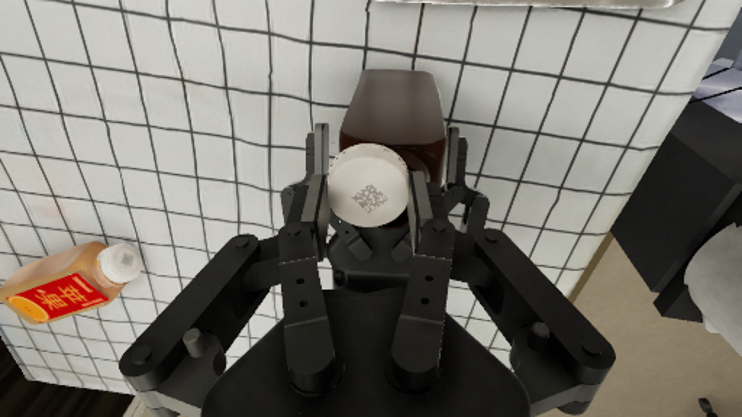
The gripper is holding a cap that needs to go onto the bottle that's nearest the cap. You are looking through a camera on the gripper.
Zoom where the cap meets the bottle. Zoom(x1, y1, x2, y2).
zoom(280, 70, 510, 300)
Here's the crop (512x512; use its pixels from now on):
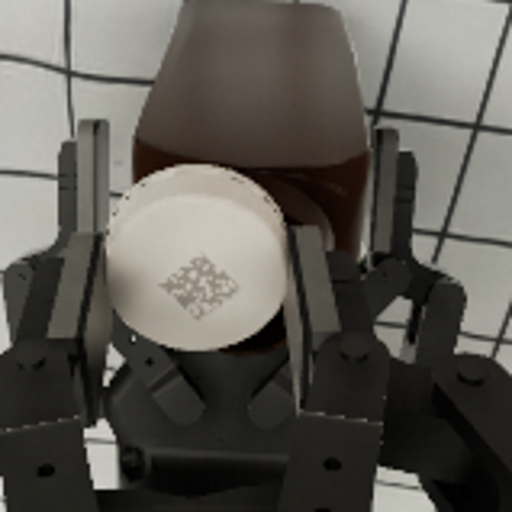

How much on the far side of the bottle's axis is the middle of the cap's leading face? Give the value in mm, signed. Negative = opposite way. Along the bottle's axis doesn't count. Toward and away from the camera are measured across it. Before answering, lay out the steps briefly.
Leading end at (196, 246), bottle at (242, 300)
Gap along the axis ≈ 5.4 mm
Pushed straight on, it lands at (198, 233)
Its miss has a component of 62.0 px towards the camera
Scale that way ≈ 3.79 px/mm
Offset = 62.0 / 3.79 = 16.4 mm
=> -16.4

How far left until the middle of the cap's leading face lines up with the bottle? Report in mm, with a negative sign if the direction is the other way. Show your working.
Leading end at (196, 246), bottle at (242, 300)
Gap along the axis ≈ 5.4 mm
Pushed straight on, it lands at (198, 233)
Its miss has a component of 50.0 px left
Scale that way ≈ 4.47 px/mm
Offset = 50.0 / 4.47 = 11.2 mm
=> -11.2

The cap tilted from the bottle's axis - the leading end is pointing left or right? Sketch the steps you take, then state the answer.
Leading end at (196, 246)
10 mm back along its center line: (196, 271)
If it were straight, that would be at (193, 271)
The difference has a component of 2.8 px right
At about 4.88 px/mm, that's 2.8 / 4.88 = 0.6 mm
Its tail end leans asin(0.6 / 10) = 3° that way, so its leading end points left
=> left

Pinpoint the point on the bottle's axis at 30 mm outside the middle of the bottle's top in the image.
(238, 383)

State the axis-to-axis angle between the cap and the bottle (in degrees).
3
